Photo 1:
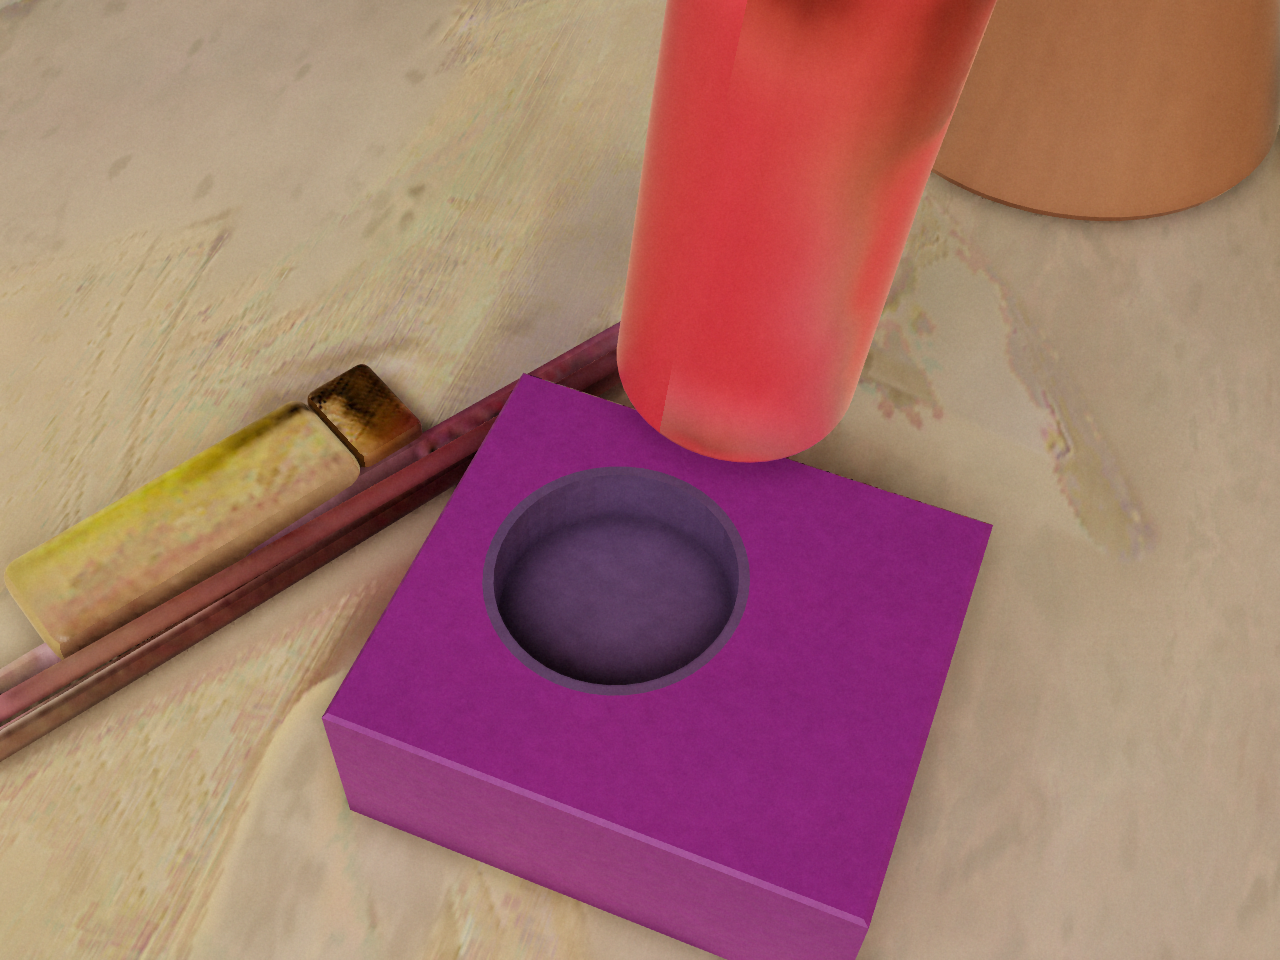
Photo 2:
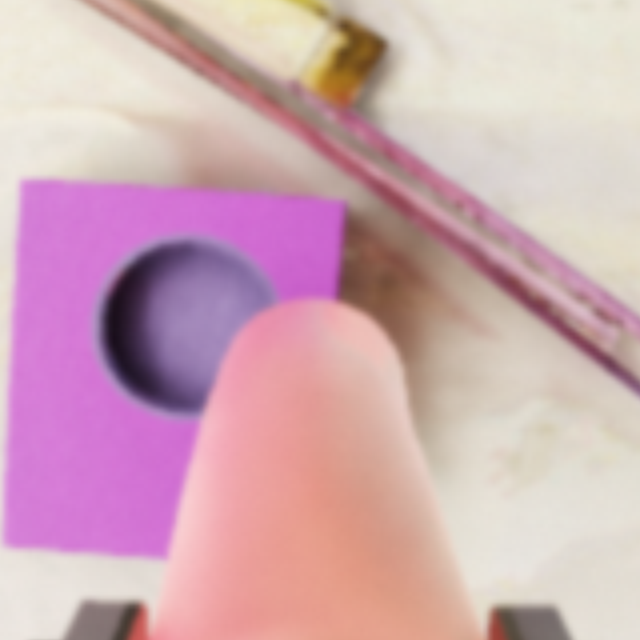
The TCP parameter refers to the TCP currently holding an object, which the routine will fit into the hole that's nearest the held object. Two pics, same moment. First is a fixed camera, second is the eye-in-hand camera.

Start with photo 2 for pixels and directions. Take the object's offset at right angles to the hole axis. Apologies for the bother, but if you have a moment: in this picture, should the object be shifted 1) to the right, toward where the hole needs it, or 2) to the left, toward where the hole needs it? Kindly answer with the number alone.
2
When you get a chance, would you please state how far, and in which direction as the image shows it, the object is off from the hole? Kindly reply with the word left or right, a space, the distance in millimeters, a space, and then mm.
right 26.8 mm
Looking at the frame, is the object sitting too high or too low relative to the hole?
Too low
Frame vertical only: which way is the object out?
Toward the bottom
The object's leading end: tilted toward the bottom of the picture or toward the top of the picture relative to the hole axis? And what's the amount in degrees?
Up, 5 degrees
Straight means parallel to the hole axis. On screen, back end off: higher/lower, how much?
Lower, 5°
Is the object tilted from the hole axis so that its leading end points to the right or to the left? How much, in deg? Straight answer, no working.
0 degrees
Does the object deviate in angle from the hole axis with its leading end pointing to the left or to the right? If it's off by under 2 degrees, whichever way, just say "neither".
neither
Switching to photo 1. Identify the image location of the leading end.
(736, 366)
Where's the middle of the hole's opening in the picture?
(617, 574)
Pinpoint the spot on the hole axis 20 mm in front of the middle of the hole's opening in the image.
(619, 500)
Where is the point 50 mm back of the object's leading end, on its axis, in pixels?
(801, 115)
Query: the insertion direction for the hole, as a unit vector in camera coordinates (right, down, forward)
[-0.03, 0.59, 0.81]
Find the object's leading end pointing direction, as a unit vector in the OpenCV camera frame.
[-0.11, 0.56, 0.82]
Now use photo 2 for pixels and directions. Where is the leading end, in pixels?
(312, 386)
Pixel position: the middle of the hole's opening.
(187, 328)
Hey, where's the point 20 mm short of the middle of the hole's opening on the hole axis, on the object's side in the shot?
(180, 335)
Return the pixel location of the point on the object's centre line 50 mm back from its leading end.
(315, 446)
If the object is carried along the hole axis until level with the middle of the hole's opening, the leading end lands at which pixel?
(310, 374)
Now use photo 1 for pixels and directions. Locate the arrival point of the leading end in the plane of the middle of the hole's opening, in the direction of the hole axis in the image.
(725, 460)
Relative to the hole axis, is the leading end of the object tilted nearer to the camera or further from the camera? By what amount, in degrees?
Further, 1 degree
